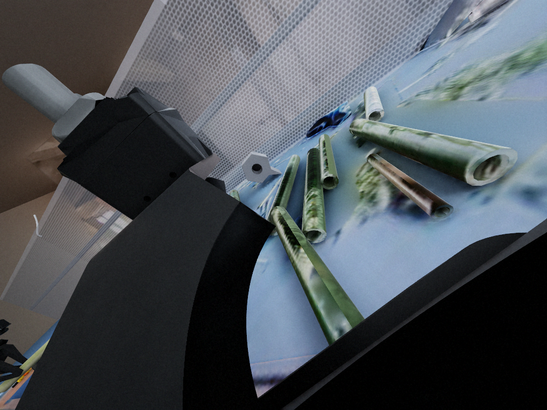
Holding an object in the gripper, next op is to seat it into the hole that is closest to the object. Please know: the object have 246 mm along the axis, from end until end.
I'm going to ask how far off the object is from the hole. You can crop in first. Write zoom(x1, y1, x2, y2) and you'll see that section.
zoom(240, 120, 370, 250)
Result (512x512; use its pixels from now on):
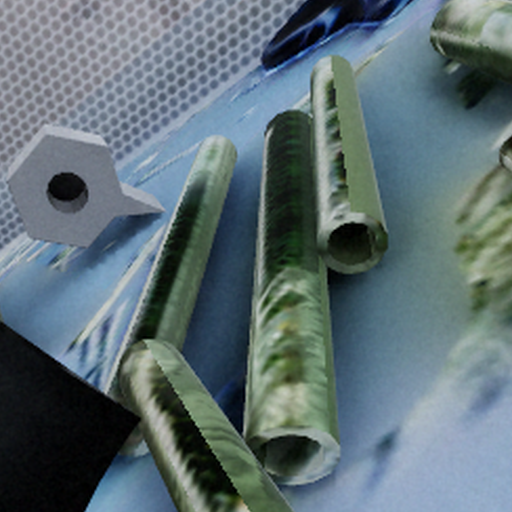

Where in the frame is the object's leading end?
(151, 371)

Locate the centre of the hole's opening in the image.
(67, 193)

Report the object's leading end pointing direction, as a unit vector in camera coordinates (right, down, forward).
[-0.22, -0.37, 0.90]

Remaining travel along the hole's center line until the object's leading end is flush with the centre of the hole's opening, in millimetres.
Unclear when looking along the axis: roughly 207 to 252 mm. A look from the side would settle it.

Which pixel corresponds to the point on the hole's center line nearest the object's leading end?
(100, 334)

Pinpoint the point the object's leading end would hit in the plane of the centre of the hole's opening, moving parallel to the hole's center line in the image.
(94, 215)

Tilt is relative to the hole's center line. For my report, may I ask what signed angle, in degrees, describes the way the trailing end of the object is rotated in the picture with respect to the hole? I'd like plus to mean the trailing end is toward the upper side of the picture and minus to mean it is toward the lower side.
+1.8°

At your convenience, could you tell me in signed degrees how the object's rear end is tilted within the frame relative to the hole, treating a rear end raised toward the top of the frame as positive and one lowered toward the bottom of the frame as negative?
+1.8°

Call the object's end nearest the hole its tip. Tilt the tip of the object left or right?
Right

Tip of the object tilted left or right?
Left

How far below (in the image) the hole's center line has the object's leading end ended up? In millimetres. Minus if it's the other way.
15.4
